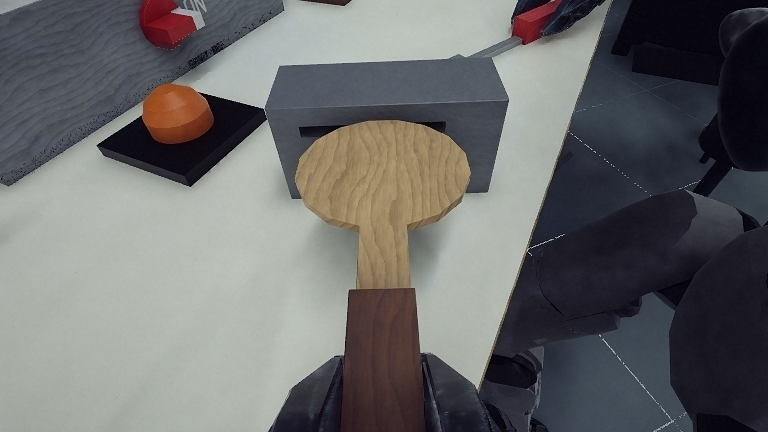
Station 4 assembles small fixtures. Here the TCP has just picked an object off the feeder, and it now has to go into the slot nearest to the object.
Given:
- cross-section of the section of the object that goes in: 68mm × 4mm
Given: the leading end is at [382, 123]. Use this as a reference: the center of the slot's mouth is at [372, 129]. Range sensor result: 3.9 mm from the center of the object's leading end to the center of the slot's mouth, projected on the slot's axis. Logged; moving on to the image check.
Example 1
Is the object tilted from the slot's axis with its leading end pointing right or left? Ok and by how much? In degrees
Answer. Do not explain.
Right, 0.3 degrees
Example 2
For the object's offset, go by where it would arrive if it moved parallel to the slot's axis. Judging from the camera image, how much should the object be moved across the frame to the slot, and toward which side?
4.6 mm toward the left
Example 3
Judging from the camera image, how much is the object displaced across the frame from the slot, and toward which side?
4.6 mm toward the right
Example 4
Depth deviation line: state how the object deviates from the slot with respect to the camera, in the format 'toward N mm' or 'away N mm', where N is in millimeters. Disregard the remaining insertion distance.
toward 6.0 mm
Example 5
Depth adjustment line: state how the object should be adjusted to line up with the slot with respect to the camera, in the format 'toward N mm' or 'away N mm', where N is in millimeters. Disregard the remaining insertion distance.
away 6.0 mm
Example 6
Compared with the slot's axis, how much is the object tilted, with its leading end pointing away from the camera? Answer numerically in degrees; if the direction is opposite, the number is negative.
3.5
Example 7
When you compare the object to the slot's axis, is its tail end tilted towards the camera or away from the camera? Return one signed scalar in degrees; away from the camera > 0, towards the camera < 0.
-3.5
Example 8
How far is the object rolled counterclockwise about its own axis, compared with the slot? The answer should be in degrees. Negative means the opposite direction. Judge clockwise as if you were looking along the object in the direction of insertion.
-0.4
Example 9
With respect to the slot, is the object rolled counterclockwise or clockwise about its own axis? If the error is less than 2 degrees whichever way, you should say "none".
none
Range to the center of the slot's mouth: 19.1 cm
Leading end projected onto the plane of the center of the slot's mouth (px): [382, 119]
